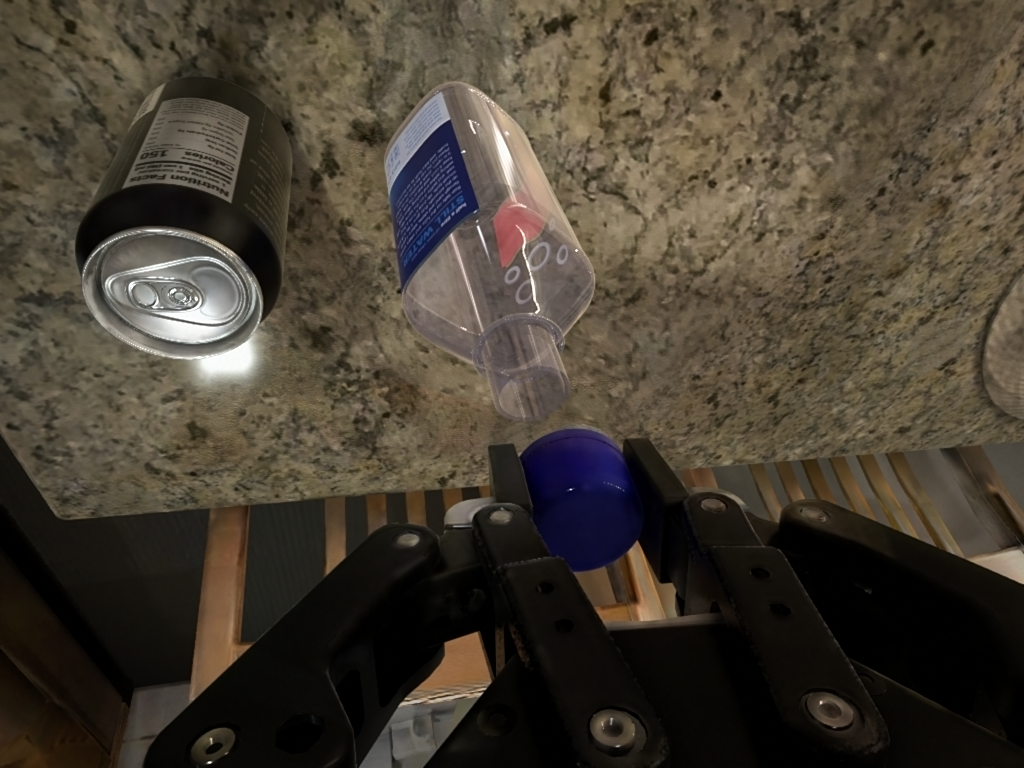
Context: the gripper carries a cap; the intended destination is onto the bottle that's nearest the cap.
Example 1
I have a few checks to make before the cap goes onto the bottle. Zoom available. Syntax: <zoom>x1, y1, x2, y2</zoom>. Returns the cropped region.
<zoom>360, 210, 710, 560</zoom>
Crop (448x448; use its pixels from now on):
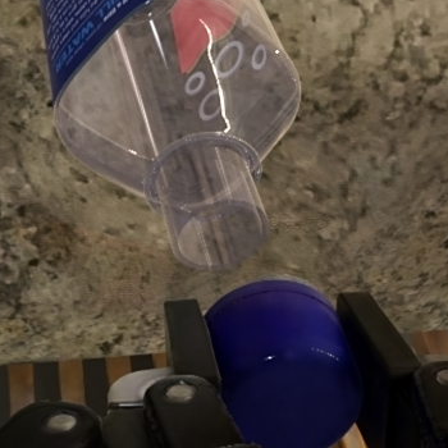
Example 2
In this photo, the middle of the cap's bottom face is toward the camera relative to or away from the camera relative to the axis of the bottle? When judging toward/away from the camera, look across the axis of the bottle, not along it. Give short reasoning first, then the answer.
Leading end at (267, 339), bottle at (220, 236)
Gap along the axis ≈ 37.8 mm
Pushed straight on, it lands at (226, 215)
Its miss has a component of 18.3 px toward the camera
Scale that way ≈ 2.71 px/mm
Offset = 18.3 / 2.71 = 6.8 mm
Final answer: toward
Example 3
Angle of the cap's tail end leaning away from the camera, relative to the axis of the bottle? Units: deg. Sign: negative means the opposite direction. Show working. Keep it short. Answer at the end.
If it were straight, the cap would be seen about 57° from end-on
It's seen about 40° from end-on
Its tail end leans 57 - 40 = 17° toward the camera, so its leading end points away from the camera
Final answer: -17
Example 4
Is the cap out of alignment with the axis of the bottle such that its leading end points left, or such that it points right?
right
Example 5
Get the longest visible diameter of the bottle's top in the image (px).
100 px
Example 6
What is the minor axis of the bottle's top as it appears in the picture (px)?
66 px
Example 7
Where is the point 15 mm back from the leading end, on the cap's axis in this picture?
(280, 387)
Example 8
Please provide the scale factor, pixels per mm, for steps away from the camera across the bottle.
2.6
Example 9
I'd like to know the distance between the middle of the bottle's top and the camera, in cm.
19.9 cm
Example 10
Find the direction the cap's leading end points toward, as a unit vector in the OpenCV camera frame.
[-0.10, -0.50, 0.86]
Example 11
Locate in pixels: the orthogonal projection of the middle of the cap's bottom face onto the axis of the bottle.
(259, 360)
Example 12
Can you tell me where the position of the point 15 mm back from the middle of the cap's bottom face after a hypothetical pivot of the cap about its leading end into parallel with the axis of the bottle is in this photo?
(287, 400)
